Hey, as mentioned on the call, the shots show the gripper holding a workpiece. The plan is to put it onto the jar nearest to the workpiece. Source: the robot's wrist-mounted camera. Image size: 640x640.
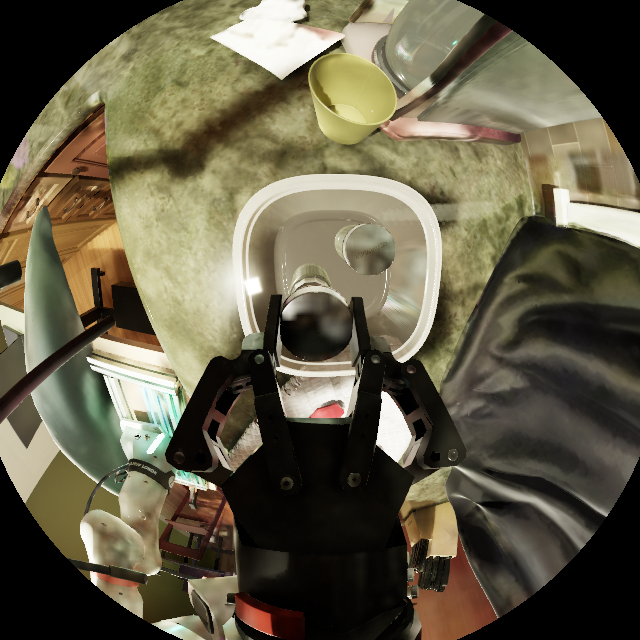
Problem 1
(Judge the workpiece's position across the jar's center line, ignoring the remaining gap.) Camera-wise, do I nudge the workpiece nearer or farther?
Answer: farther
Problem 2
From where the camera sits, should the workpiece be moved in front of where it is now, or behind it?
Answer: behind
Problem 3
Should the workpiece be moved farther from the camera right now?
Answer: Yes
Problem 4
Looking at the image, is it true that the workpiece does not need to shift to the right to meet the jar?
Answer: Yes
